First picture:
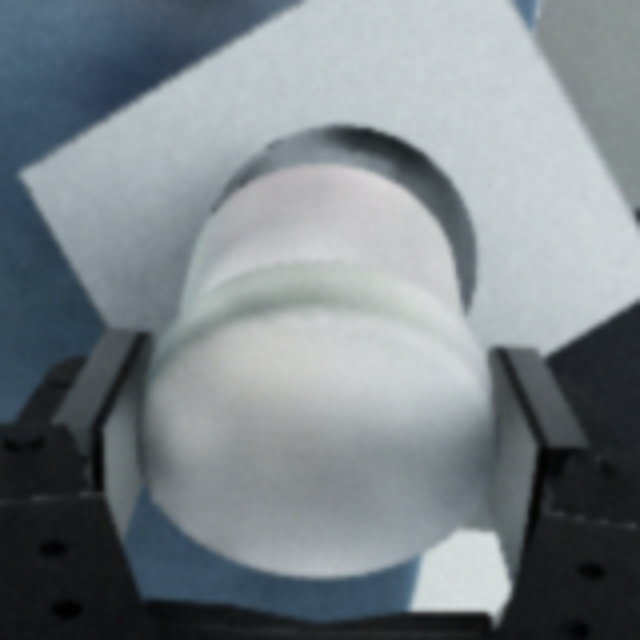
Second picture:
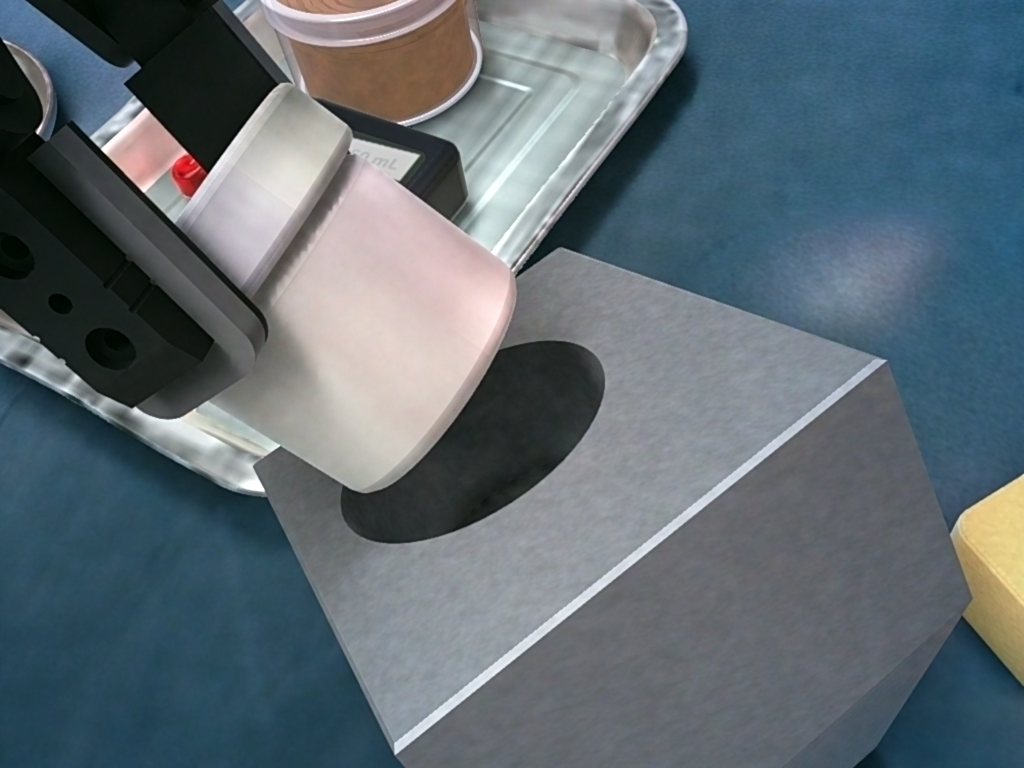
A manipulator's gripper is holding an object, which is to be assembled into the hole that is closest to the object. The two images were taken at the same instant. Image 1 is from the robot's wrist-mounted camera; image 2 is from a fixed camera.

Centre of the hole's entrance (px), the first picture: (339, 264)
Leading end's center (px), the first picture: (322, 276)
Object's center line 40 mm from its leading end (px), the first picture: (318, 420)
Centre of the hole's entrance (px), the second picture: (468, 433)
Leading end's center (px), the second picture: (438, 382)
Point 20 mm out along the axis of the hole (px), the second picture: (412, 345)
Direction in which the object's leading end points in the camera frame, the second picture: [0.78, 0.54, 0.32]
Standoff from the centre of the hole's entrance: 10 mm
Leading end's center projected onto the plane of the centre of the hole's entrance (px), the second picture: (466, 425)
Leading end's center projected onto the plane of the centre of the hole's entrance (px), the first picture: (324, 268)
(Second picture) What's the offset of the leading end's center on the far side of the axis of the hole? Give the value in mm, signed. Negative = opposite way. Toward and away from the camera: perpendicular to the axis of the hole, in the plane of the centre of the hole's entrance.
3
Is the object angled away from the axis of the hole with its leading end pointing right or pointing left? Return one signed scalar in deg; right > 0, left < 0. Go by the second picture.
22
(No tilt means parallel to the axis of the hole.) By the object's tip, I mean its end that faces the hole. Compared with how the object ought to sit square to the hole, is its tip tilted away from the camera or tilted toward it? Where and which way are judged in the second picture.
Toward it
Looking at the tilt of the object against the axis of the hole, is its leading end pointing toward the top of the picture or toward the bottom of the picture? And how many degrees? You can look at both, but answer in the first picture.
Up, 24 deg
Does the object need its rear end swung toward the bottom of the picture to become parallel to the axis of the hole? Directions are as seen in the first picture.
No
